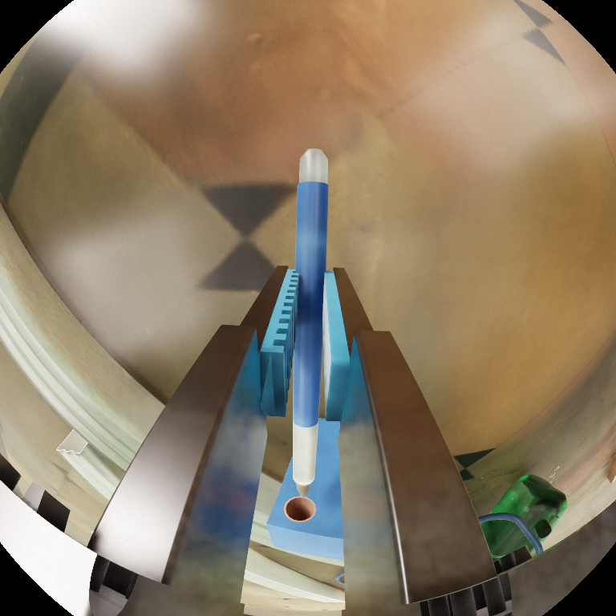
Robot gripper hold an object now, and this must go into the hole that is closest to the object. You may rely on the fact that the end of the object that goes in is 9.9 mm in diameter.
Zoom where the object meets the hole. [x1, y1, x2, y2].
[260, 450, 360, 550]
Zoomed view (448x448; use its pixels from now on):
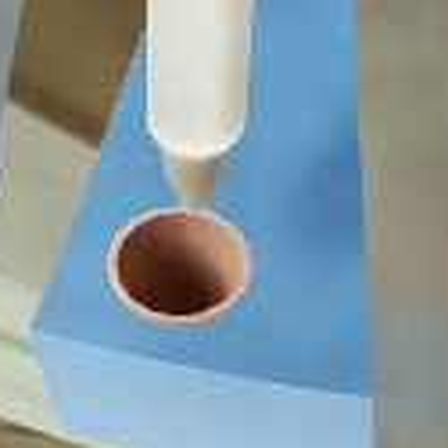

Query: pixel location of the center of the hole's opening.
[179, 263]

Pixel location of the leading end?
[192, 212]

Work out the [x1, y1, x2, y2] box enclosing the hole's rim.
[115, 212, 243, 316]

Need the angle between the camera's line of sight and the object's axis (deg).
36 degrees

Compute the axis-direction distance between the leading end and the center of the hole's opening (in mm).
13.8 mm

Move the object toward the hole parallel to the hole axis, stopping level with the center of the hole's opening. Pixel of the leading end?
[195, 262]

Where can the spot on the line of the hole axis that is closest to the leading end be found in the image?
[175, 213]

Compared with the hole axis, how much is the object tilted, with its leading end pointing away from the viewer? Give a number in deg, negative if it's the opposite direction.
-8

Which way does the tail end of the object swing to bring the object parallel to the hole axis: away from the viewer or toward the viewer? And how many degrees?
toward, 8 degrees

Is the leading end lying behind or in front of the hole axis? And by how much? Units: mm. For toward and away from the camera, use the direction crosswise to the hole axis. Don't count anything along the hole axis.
0.0 mm

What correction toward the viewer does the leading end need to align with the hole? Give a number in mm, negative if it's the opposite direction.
0.0

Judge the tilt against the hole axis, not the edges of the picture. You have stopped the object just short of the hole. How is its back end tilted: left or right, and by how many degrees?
Right, 3°
